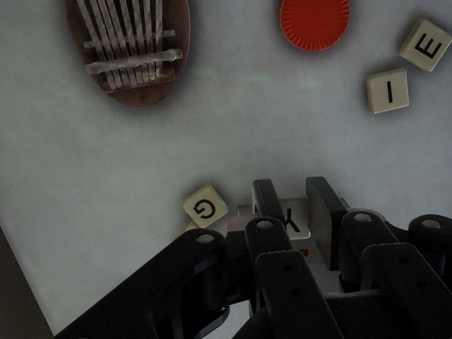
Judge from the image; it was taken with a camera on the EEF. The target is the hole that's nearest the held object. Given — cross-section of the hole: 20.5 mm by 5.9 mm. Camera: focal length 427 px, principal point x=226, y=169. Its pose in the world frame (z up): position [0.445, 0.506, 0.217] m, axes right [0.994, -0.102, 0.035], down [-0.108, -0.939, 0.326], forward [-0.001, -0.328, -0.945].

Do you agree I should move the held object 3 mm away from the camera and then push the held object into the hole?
Yes. It's already straight, so go ahead.

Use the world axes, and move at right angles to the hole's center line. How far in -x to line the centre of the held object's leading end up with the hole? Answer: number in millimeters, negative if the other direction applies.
0

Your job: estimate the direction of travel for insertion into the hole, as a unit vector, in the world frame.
[-0.04, -1.00, 0.00]

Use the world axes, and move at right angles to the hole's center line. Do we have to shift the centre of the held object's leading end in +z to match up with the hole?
no

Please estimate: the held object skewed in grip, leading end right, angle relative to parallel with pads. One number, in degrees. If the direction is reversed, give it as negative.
0

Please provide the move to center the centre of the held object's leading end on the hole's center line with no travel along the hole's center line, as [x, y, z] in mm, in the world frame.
[0.1, 0.0, -2.7]

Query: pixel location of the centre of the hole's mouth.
x=286, y=254

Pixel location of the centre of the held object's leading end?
x=287, y=238

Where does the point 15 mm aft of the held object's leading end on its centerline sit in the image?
x=287, y=205

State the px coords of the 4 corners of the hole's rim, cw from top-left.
x=262, y=252, x=308, y=248, x=311, y=255, x=263, y=259

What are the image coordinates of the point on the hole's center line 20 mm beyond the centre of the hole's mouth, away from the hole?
x=285, y=212

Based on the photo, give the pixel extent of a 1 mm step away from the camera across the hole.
1.2

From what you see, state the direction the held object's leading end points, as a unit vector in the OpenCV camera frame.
[0.04, 0.93, 0.36]

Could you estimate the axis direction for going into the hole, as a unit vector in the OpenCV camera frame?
[0.06, 0.94, 0.33]

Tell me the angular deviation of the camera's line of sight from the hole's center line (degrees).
59 deg

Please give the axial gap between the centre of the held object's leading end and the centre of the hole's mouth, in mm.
9 mm

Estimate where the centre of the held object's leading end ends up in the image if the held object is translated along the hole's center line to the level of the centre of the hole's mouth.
x=287, y=257

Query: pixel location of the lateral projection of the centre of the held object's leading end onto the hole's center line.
x=286, y=235

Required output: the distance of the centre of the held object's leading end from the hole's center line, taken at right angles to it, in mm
3 mm
